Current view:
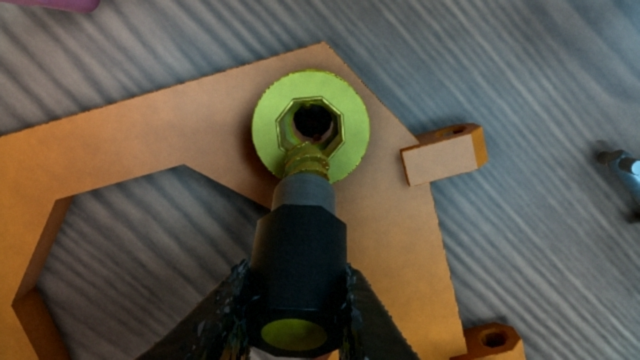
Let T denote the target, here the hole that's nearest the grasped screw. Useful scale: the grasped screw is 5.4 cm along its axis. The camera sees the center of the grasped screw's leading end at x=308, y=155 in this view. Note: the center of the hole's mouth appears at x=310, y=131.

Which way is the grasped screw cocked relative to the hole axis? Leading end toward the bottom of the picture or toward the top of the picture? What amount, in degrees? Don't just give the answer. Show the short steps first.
Leading end at x=308, y=155
50 mm back along its center line: x=295, y=319
If it were straight, that would be at x=300, y=217
The difference has a component of 116.4 px toward the bottom of the picture
At about 4.82 px/mm, that's 116.4 / 4.82 = 24.1 mm
Its rear end leans asin(24.1 / 50) = 29° that way, so its leading end points toward the top of the picture
Final answer: 29° up
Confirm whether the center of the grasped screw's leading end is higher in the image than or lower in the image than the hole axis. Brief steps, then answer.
Leading end at x=308, y=155, hole at x=310, y=131
Gap along the axis ≈ 4.6 mm
Pushed straight in, it lands at x=308, y=152
Its miss has a component of 21.0 px toward the bottom of the picture
Scale that way ≈ 3.42 px/mm
Offset = 21.0 / 3.42 = 6.1 mm
Final answer: lower
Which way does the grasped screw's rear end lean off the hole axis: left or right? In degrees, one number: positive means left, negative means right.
2
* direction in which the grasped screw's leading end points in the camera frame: [0.03, -0.70, 0.71]
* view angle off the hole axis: 10°
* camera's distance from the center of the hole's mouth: 13.1 cm
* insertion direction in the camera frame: [0.00, -0.27, 0.96]
